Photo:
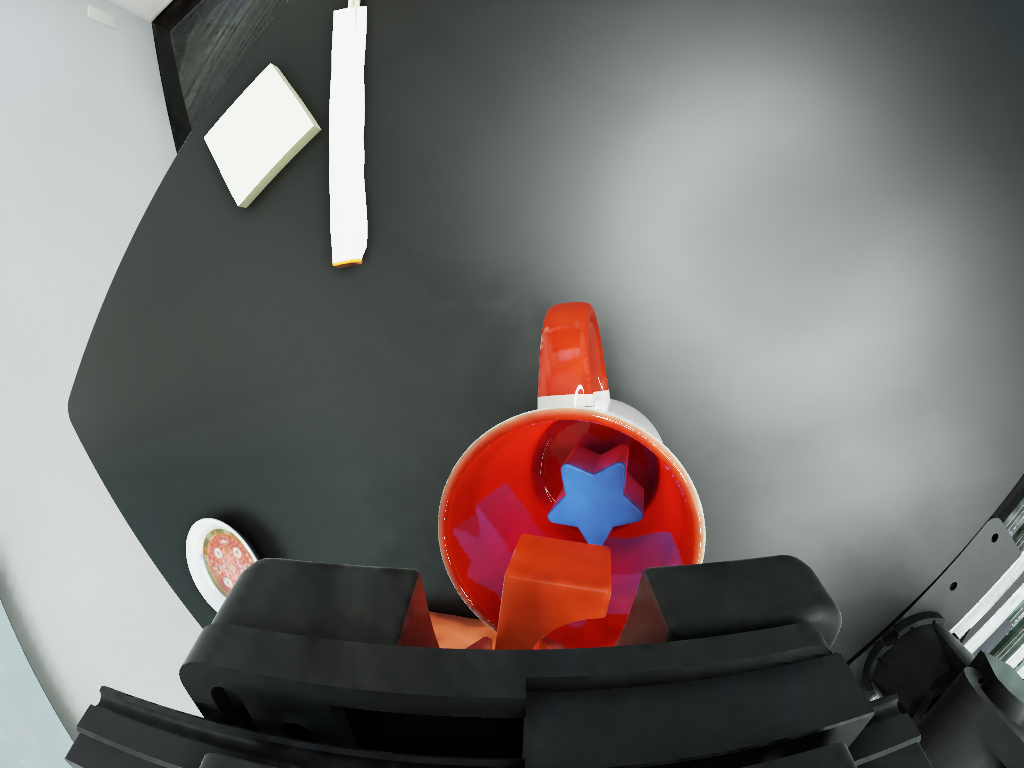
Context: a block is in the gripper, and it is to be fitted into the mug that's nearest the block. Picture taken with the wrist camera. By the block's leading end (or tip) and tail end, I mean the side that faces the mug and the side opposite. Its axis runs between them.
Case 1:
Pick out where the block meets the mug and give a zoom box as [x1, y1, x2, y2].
[220, 138, 850, 768]
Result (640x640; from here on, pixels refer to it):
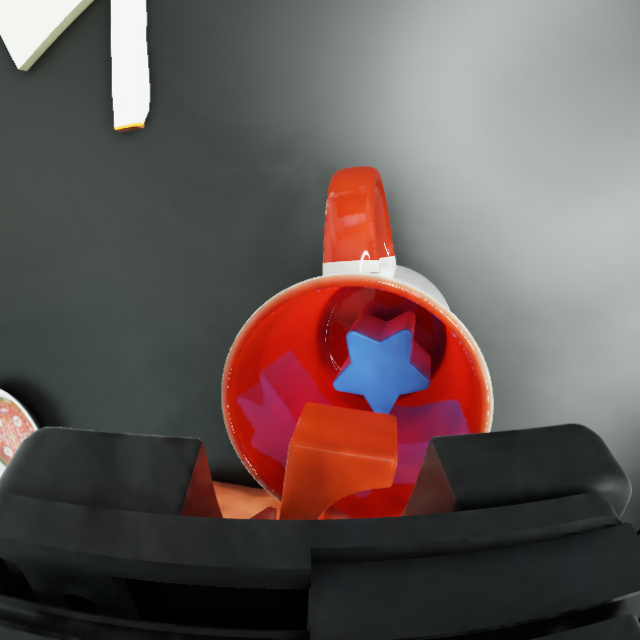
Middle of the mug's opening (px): (351, 413)
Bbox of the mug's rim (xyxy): [230, 285, 482, 520]
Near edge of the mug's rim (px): (394, 291)
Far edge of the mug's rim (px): (313, 512)
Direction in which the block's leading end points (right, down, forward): [0.17, -0.11, 0.98]
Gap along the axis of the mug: 0.002 m
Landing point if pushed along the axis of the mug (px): (338, 483)
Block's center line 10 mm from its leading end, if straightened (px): (331, 501)

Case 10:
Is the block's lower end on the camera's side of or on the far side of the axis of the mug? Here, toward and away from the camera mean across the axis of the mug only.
Far side

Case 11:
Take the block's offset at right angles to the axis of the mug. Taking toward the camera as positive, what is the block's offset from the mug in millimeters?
-27 mm

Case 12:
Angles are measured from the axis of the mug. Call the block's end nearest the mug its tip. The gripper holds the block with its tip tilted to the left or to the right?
The tip is tilted to the left.

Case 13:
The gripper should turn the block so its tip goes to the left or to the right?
So the tip goes to the right.
